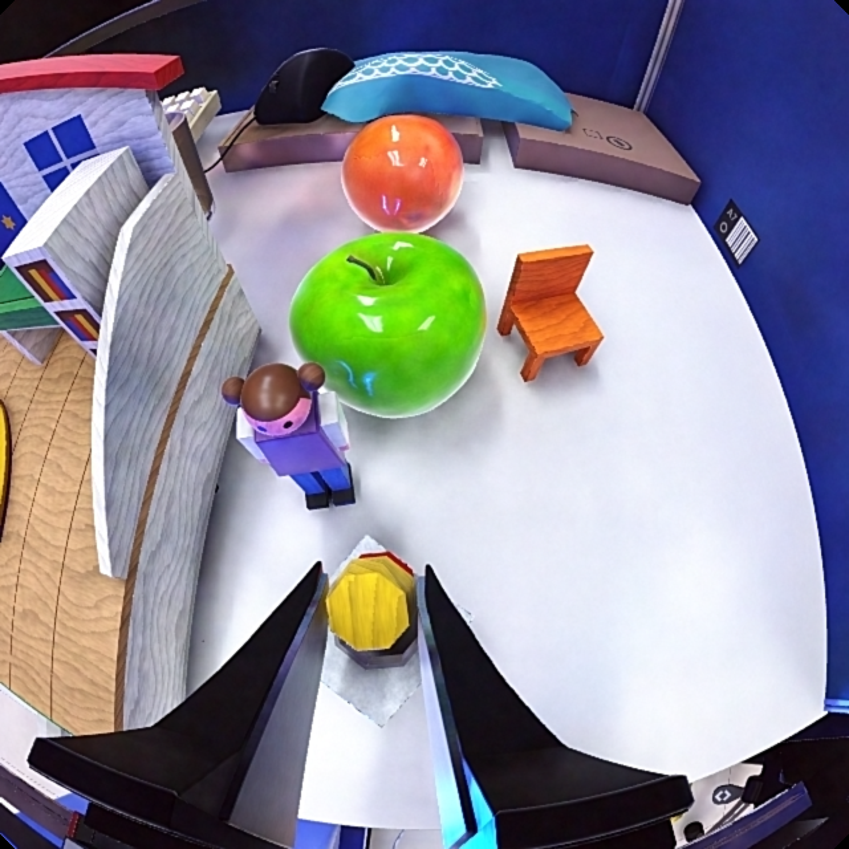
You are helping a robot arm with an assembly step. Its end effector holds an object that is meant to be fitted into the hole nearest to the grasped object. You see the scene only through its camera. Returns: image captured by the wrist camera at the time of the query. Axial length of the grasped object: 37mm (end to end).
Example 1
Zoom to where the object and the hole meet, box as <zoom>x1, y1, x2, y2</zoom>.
<zoom>190, 440, 500, 750</zoom>
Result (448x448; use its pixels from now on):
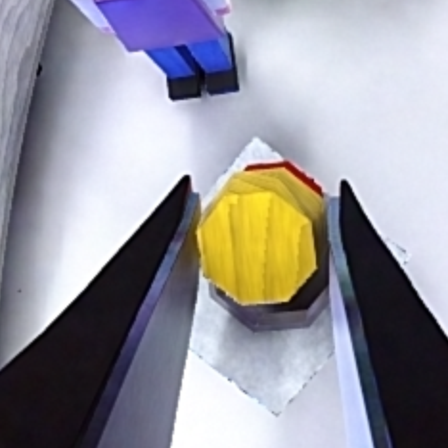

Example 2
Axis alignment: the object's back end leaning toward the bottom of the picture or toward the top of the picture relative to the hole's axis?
Down

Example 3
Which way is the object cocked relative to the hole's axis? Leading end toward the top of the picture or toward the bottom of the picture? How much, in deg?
Up, 12°

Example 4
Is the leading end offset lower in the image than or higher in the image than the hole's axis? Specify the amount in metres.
Higher, 0.0128 m

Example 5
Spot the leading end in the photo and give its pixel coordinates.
(275, 209)

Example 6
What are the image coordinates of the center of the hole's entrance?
(273, 265)

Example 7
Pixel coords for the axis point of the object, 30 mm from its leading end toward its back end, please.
(261, 240)

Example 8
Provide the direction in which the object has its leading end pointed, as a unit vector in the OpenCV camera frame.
[-0.03, 0.22, 0.98]

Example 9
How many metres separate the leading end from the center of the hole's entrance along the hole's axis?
Can't tell exactly from nearly end-on: probably 0.0000 to 0.0110 m. A look from the side would help.

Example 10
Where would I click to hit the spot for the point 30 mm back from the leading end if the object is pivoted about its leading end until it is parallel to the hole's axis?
(261, 204)

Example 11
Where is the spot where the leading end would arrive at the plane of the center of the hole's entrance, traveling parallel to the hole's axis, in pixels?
(276, 210)

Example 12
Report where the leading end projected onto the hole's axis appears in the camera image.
(271, 267)
